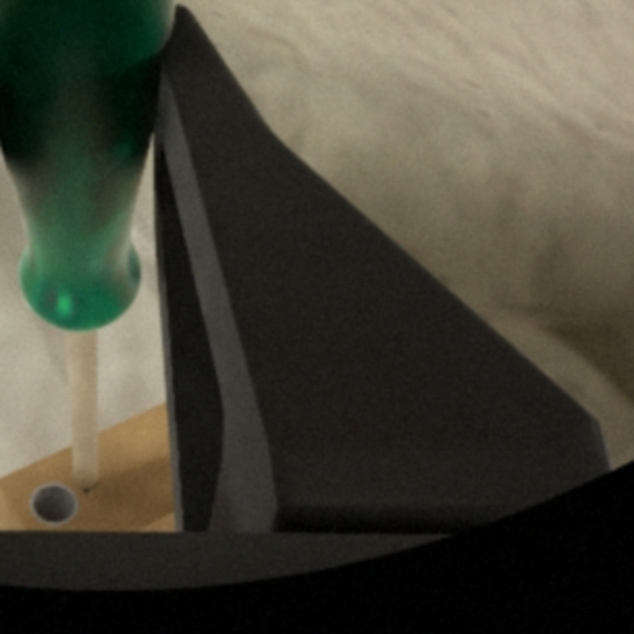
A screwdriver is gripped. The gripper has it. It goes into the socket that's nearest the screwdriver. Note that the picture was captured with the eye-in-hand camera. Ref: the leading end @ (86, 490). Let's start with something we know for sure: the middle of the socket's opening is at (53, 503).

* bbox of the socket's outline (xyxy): [33, 486, 74, 522]
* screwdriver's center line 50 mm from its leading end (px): (83, 375)
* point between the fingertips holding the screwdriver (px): (74, 51)
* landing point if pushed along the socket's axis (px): (85, 495)

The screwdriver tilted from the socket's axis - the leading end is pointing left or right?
right

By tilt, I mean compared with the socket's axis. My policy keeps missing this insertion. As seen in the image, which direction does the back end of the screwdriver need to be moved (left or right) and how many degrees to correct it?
Right, 4 degrees

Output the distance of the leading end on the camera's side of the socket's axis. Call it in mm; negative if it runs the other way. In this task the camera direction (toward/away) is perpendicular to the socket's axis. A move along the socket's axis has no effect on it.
-3.1

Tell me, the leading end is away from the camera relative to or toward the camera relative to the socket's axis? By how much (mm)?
away, 3.1 mm

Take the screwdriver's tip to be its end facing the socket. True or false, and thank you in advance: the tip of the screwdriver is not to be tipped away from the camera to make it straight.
True
